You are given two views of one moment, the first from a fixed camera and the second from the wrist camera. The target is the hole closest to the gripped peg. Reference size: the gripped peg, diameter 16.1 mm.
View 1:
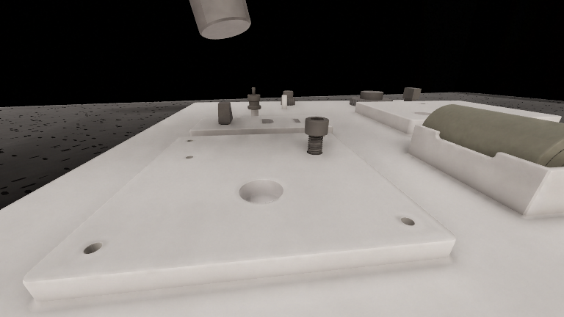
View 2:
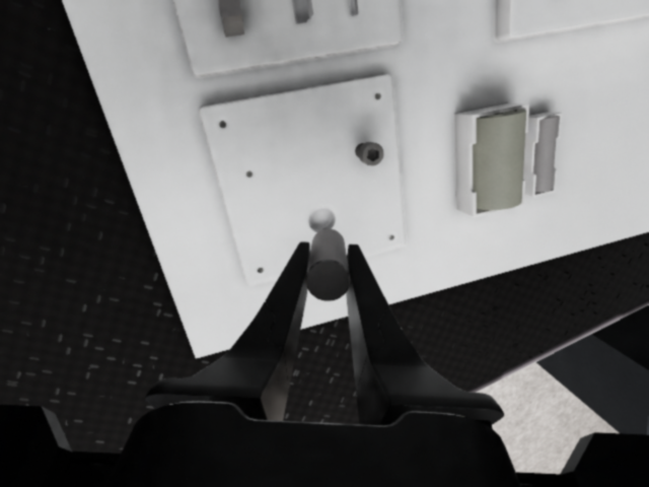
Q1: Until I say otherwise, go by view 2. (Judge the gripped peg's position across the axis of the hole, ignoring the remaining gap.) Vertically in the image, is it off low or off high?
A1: High
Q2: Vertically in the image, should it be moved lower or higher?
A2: Lower
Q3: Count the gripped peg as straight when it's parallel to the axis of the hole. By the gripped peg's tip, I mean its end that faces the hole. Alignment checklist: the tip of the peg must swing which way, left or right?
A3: left
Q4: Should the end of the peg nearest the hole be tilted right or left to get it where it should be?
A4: left
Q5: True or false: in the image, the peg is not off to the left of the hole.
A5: False
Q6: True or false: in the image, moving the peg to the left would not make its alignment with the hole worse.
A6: False
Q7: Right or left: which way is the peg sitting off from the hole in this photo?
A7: left
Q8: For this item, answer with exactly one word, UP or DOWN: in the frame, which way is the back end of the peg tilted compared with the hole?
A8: UP
